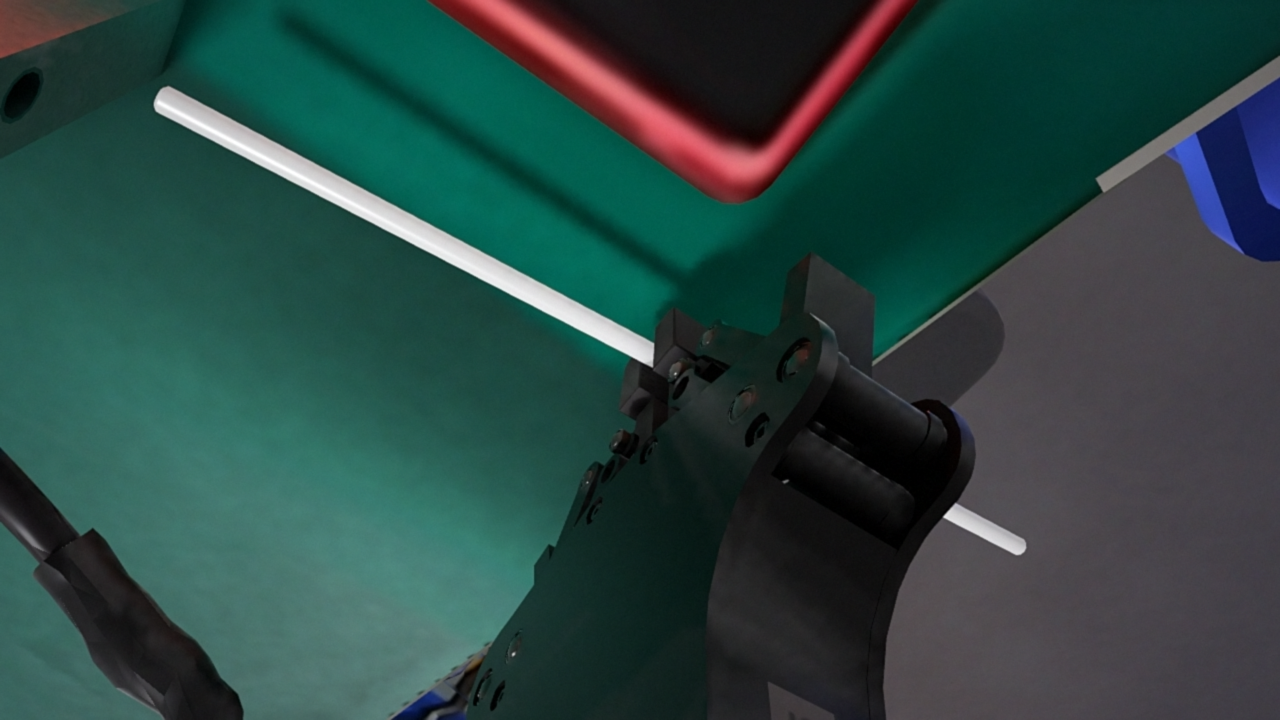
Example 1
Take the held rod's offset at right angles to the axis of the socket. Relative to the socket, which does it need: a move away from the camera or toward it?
toward

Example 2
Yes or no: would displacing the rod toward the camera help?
Yes

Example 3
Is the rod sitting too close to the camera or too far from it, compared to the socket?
Too far

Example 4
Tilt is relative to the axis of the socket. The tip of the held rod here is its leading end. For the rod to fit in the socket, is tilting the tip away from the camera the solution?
Yes

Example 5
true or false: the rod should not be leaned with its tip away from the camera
false

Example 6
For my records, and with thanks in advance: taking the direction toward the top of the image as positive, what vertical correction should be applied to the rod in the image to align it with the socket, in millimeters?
-9.8 mm

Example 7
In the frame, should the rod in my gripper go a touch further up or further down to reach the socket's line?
down

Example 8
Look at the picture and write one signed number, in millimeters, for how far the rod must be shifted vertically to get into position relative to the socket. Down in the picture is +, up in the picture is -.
+9.8 mm

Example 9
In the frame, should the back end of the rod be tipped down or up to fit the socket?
down

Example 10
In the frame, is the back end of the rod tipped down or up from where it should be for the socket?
up
